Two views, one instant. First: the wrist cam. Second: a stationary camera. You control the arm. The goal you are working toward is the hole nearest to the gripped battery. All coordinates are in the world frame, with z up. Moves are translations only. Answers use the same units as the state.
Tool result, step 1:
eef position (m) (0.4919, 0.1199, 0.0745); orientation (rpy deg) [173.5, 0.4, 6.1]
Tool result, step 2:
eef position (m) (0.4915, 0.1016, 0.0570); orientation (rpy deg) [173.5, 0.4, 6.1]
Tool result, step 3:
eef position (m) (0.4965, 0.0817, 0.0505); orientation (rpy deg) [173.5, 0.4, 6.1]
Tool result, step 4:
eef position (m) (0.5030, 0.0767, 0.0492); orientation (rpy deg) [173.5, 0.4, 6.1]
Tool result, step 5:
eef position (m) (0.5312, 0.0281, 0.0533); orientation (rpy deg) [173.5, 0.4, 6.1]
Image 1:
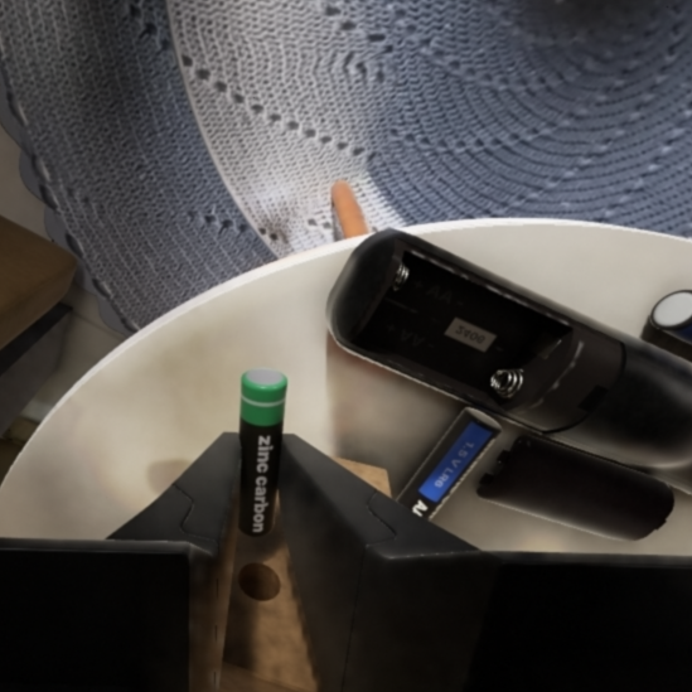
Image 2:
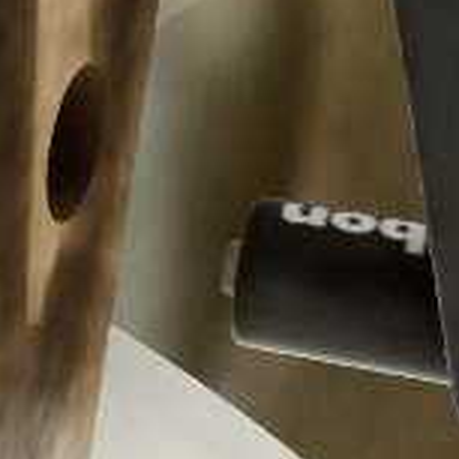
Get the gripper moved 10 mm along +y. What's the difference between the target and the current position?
(0.0000, 0.0100, 0.0000)
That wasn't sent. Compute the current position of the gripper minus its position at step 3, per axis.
(0.0347, -0.0536, 0.0028)
